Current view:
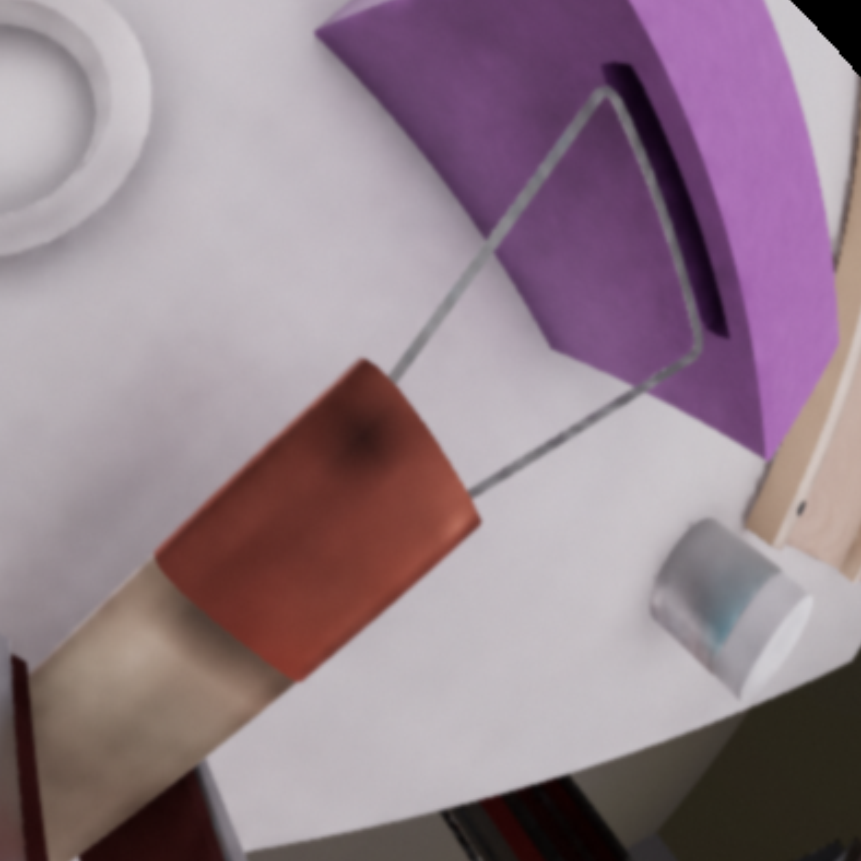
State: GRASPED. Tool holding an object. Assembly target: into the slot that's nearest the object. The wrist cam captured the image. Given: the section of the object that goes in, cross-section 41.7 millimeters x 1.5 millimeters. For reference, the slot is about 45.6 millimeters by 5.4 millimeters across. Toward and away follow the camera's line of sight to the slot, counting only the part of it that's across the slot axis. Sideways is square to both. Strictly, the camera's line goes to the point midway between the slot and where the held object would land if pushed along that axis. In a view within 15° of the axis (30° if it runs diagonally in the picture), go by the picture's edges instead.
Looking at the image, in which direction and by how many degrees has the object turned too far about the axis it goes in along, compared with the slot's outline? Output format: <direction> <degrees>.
counterclockwise 3
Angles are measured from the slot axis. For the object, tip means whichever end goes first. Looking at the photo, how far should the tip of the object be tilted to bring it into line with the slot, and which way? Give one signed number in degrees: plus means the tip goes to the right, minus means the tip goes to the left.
-6°
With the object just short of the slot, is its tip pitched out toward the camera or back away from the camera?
Back away from the camera
